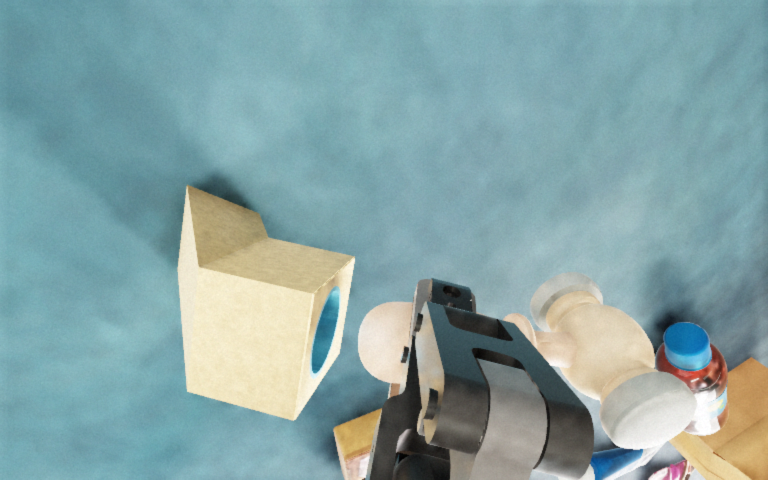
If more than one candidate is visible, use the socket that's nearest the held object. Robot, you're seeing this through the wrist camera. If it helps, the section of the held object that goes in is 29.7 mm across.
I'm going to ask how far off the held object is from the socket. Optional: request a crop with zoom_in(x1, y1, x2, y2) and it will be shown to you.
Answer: zoom_in(240, 20, 700, 480)
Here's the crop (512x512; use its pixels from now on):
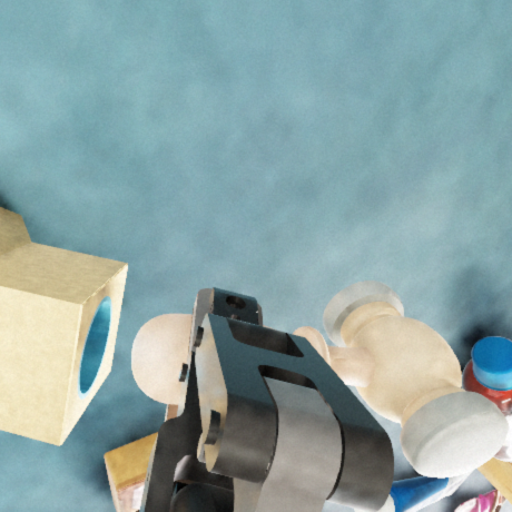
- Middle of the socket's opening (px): [96, 346]
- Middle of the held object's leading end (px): [133, 356]
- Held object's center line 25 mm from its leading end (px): [204, 359]
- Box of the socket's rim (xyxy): [79, 301, 110, 393]
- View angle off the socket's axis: 78°
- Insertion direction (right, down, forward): [-0.97, -0.20, 0.14]
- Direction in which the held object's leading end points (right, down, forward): [-0.96, -0.10, -0.25]
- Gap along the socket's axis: 12 mm
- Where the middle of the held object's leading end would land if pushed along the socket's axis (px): [97, 347]
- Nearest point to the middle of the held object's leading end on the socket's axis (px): [132, 355]
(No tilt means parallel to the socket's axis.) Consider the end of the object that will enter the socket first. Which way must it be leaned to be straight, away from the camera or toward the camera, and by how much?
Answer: Away from the camera, 21°
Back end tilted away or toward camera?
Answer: away
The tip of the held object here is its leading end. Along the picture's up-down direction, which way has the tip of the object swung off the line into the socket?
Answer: Downward
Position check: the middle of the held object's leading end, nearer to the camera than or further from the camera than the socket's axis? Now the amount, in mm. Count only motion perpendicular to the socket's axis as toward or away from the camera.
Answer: 2 mm further
